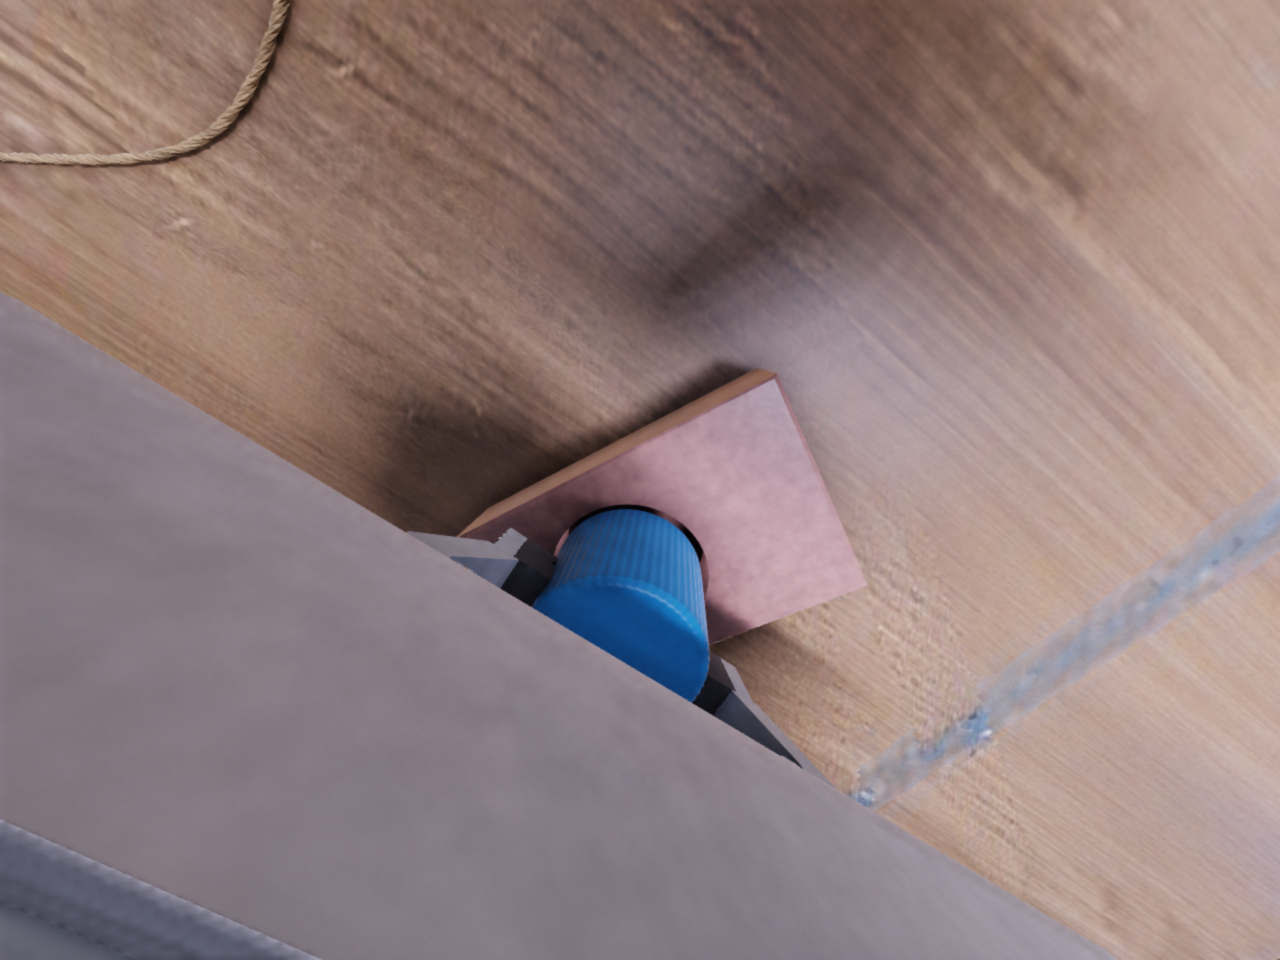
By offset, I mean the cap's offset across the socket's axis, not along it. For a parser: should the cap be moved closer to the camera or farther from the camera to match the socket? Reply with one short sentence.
It should be moved farther from the camera.
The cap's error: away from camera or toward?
Toward the camera.
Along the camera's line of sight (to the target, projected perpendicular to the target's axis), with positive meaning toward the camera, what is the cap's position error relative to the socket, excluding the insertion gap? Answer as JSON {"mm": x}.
{"mm": 1.9}
